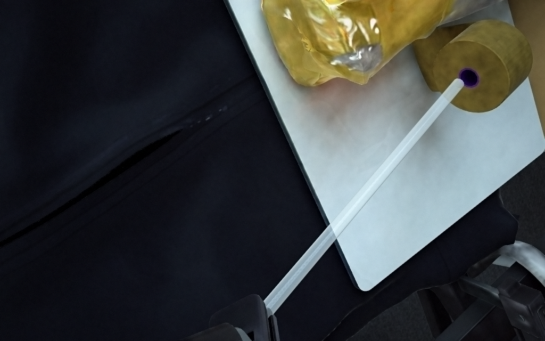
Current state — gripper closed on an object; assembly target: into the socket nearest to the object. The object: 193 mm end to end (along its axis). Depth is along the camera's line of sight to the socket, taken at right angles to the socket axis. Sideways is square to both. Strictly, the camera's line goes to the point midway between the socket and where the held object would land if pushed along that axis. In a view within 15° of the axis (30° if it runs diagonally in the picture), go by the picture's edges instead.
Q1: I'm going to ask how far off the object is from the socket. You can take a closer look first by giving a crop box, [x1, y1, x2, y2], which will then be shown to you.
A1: [400, 40, 500, 140]
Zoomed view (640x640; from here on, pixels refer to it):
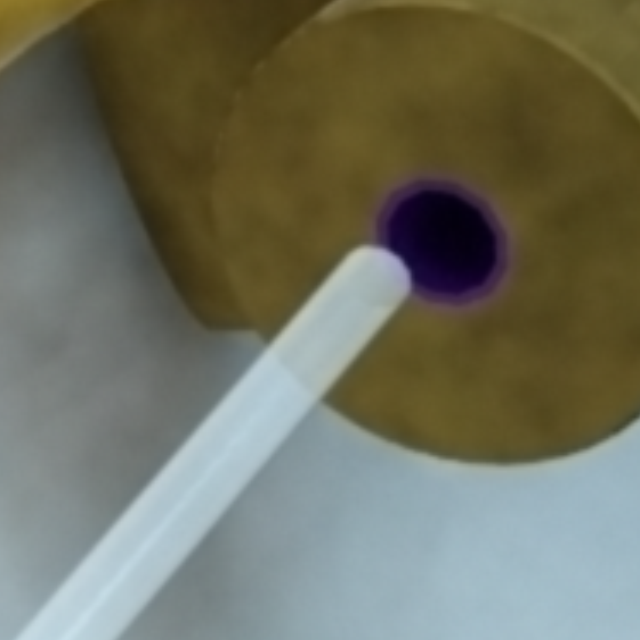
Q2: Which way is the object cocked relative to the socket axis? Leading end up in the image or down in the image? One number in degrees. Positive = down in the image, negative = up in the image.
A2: -5.6
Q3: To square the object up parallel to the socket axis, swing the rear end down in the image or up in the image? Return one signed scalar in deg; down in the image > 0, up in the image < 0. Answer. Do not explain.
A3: -5.6
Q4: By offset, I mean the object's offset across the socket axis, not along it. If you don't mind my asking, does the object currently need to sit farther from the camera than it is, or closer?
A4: closer
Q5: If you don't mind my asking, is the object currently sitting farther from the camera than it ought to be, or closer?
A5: farther
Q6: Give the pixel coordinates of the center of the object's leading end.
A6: (376,277)
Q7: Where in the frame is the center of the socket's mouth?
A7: (441,242)
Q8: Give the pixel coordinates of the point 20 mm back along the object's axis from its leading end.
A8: (263,409)
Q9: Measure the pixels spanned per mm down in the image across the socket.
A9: 12.1
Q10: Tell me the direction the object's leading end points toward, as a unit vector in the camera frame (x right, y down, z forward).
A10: [0.63, -0.61, 0.47]
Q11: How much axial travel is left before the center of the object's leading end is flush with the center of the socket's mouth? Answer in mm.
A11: 6 mm
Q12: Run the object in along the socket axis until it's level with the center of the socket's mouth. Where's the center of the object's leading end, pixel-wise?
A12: (414,243)
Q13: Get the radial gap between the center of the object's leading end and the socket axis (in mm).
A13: 2
